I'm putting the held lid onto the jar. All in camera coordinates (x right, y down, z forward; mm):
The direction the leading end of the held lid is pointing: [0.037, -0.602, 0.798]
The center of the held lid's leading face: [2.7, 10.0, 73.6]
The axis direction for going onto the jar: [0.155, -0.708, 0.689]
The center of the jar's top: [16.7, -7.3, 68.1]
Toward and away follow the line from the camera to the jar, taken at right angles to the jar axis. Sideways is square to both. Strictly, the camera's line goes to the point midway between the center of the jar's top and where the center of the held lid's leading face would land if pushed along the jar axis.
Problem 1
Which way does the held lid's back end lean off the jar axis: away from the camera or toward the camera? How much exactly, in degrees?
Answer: Toward, 8°

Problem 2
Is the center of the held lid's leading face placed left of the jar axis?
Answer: Yes

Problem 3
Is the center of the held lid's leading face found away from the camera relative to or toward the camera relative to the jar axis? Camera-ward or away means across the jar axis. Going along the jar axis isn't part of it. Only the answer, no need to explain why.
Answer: Away

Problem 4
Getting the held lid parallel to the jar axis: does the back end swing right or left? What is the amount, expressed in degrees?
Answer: Left, 7°
